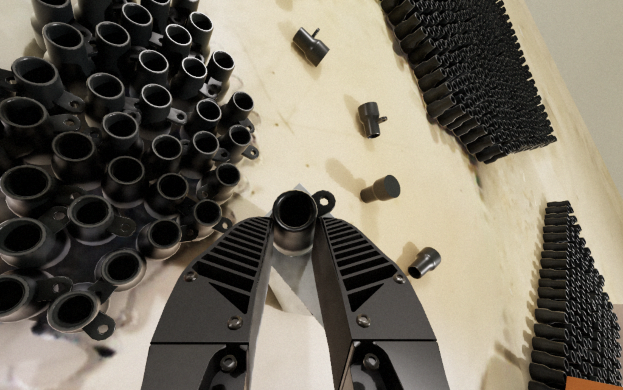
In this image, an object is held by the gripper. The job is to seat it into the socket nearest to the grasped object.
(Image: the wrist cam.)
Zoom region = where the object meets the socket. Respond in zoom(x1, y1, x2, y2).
zoom(240, 200, 350, 310)
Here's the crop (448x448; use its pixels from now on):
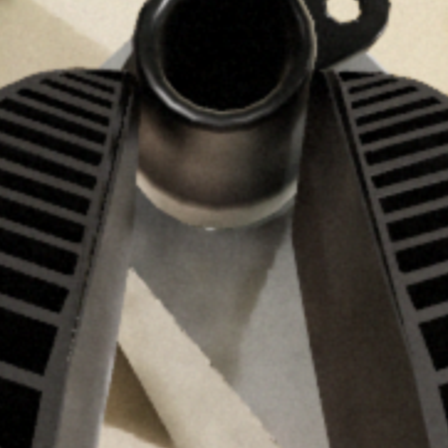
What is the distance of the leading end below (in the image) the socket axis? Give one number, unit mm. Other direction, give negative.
0.6
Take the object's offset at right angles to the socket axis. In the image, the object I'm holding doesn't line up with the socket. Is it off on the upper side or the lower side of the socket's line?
lower
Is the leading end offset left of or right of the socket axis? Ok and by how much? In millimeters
Left, 0.2 mm
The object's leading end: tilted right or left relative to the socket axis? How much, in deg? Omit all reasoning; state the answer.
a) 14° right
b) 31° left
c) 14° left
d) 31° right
c
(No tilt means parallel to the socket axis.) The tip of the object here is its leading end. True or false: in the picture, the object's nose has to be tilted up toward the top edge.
True
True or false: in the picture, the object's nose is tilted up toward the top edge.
False
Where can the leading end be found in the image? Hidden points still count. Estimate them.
[220, 129]
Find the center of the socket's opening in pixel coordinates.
[229, 129]
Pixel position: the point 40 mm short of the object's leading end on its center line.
[224, 44]
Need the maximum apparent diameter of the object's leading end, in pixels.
196 px
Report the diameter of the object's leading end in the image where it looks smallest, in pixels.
191 px
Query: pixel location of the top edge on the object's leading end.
[222, 36]
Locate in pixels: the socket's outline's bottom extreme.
[227, 232]
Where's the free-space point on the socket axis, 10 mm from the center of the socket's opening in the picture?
[211, 117]
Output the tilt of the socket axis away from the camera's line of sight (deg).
16°
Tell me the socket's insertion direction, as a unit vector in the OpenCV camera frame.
[0.17, 0.28, 0.94]
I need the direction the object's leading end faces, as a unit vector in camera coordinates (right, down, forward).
[-0.07, 0.34, 0.94]
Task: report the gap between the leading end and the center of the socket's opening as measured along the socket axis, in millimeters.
4.1 mm
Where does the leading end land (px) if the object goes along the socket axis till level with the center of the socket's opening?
[227, 134]
